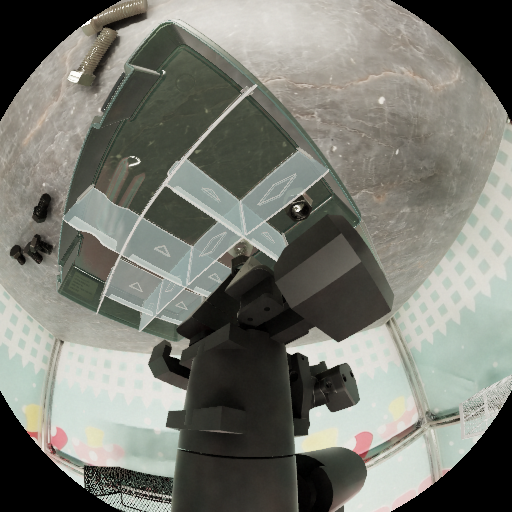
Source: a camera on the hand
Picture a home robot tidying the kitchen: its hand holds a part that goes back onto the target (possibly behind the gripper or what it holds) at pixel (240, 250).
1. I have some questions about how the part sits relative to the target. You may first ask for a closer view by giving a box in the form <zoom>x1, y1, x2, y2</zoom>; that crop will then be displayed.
<zoom>190, 200, 290, 300</zoom>
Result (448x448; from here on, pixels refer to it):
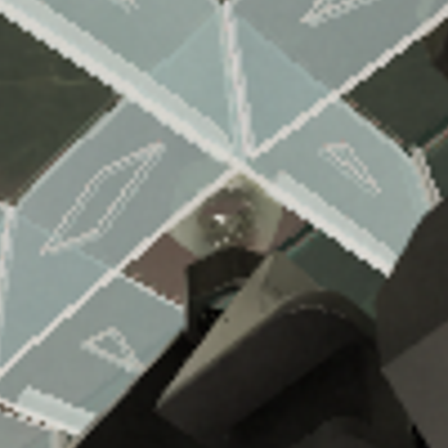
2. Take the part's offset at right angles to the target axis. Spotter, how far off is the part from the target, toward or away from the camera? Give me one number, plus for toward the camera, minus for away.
-2 mm
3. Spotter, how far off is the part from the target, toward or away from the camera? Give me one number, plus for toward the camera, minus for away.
-2 mm
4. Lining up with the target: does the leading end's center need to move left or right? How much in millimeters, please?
0 mm
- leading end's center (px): (231, 283)
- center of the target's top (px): (227, 226)
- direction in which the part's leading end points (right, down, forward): [-0.14, -0.66, 0.74]
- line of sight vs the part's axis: 44°
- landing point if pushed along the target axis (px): (226, 233)
